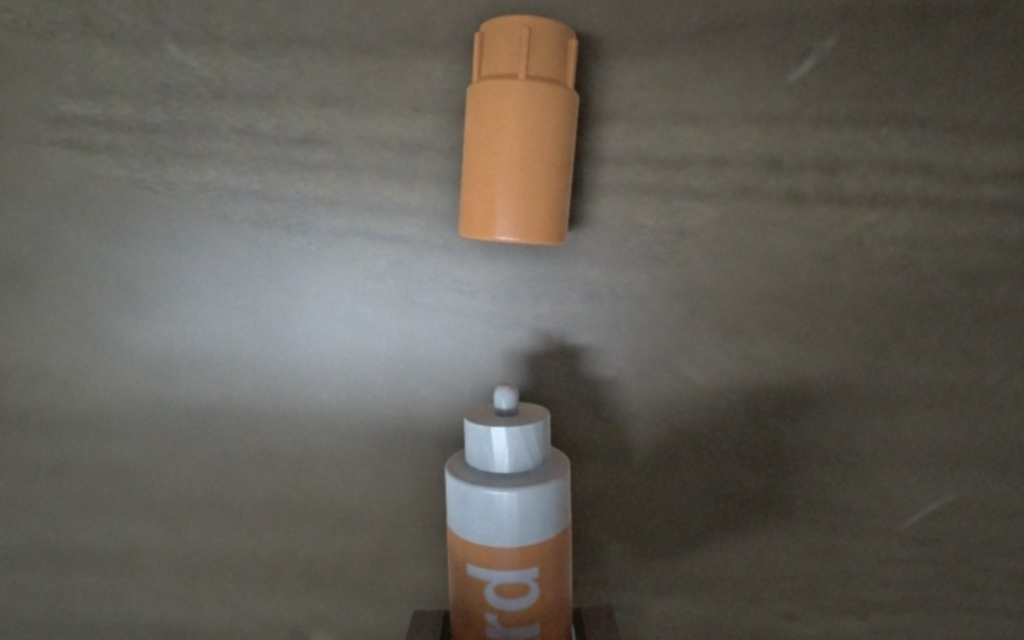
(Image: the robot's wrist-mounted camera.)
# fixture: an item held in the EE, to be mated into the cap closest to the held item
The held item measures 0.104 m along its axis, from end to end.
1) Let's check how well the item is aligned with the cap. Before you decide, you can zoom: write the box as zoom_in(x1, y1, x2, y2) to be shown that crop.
zoom_in(180, 120, 700, 640)
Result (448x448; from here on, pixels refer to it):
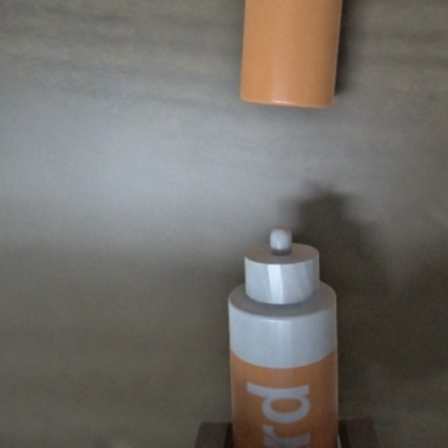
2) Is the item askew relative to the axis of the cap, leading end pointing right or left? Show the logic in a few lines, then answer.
Leading end at [280, 226]
30 mm back along its center line: [285, 393]
If it were straight, that would be at [269, 378]
The difference has a component of 16.4 px right
At about 5.54 px/mm, that's 16.4 / 5.54 = 3.0 mm
Its rear end leans asin(3.0 / 30) = 6° that way, so its leading end points left
Answer: left
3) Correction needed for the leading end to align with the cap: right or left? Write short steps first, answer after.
Leading end at [280, 226], cap at [286, 102]
Gap along the axis ≈ 20.0 mm
Pushed straight in, it lands at [290, 106]
Its miss has a component of 3.8 px right
Scale that way ≈ 5.97 px/mm
Offset = 3.8 / 5.97 = 0.6 mm
Answer: left
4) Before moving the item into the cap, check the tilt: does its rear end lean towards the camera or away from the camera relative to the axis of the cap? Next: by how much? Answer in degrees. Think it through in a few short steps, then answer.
Leading end at [280, 226]
30 mm back along its center line: [285, 393]
If it were straight, that would be at [269, 378]
The difference has a component of 16.0 px towards the camera
At about 4.05 px/mm, that's 16.0 / 4.05 = 4.0 mm
Its rear end leans asin(4.0 / 30) = 8° that way, so its leading end points away from the camera
Answer: 8 deg towards
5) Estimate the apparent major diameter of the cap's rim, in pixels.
79
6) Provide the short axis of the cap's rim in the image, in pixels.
5
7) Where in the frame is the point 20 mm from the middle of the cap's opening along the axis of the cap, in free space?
[278, 209]
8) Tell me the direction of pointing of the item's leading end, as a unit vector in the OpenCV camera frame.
[-0.02, -0.99, -0.10]
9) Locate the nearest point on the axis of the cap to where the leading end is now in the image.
[278, 209]
